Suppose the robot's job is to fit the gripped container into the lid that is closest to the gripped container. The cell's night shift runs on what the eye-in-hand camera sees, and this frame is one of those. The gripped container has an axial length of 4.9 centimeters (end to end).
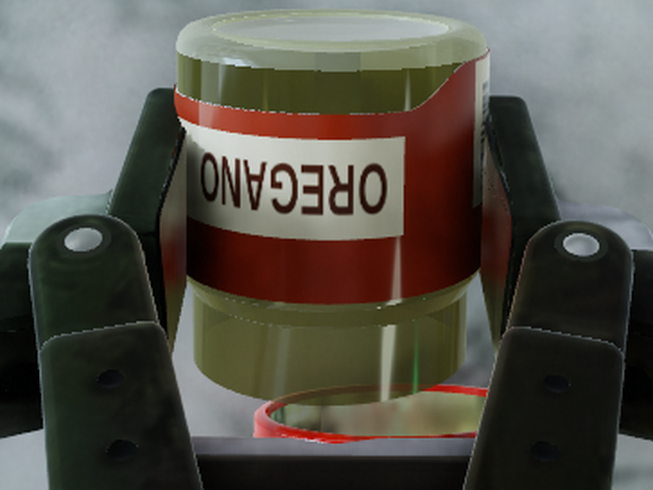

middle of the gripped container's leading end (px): (330, 348)
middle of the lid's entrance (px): (399, 408)
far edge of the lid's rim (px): (395, 384)
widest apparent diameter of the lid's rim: 268 px
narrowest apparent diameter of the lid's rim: 54 px
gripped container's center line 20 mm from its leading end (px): (331, 217)
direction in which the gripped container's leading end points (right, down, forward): [-0.01, 0.99, 0.14]
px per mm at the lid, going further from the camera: 1.3
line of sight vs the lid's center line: 79 deg
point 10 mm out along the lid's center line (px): (398, 341)
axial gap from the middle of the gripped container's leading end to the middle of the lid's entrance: 10 mm
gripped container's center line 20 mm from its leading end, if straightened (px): (329, 212)
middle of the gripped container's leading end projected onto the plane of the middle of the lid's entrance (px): (330, 416)

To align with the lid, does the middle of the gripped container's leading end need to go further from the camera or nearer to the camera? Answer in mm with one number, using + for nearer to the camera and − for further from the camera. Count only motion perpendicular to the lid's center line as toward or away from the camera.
-5

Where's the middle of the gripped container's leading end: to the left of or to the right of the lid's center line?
left

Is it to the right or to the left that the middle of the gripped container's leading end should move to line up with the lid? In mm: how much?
right, 10 mm

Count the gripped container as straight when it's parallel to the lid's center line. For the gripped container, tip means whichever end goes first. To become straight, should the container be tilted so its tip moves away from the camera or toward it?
It should be tilted so its tip moves toward the camera.

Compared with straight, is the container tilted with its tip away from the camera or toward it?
It's tilted with its tip away from the camera.

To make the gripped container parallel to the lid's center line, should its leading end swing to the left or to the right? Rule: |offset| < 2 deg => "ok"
ok
